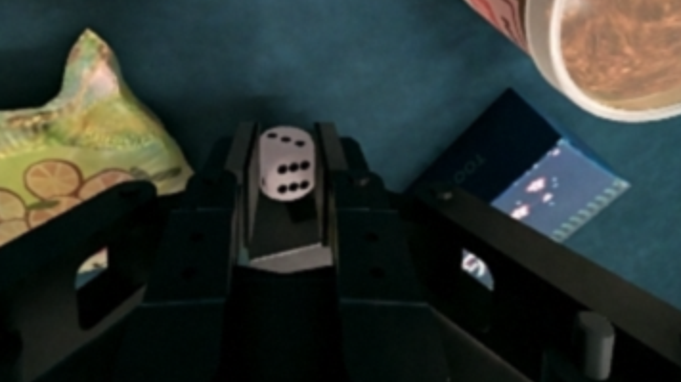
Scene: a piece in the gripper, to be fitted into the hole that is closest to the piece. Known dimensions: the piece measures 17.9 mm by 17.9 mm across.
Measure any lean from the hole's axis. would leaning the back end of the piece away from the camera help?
no

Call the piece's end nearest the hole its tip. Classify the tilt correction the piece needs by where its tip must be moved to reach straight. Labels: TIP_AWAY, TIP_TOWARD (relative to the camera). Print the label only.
TIP_AWAY

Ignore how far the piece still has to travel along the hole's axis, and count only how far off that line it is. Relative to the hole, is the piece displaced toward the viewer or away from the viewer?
Toward the viewer

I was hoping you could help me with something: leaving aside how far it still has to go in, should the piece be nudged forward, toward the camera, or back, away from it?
back

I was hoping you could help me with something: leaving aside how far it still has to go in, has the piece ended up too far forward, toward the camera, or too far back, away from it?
forward

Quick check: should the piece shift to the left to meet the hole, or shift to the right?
It should shift to the right.

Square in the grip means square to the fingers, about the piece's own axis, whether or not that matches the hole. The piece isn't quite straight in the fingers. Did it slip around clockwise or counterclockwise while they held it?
It slipped around counterclockwise, 18 degrees.

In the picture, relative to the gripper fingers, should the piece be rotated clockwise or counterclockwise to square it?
It should be rotated clockwise.
